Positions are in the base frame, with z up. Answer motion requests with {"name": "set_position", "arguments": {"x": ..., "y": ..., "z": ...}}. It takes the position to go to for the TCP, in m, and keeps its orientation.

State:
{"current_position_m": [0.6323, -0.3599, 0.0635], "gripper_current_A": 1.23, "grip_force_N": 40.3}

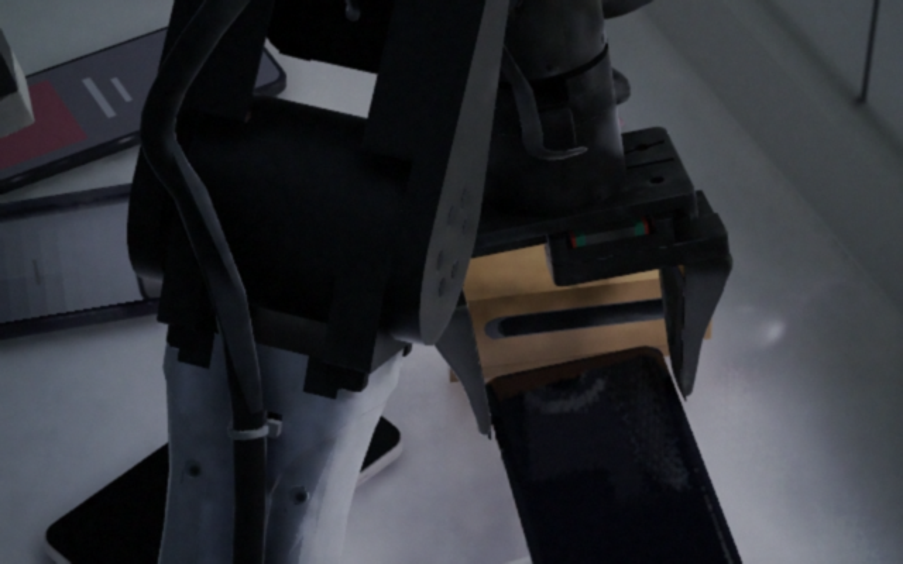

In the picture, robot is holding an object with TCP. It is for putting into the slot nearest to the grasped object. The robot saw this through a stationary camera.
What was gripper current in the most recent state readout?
1.23 A
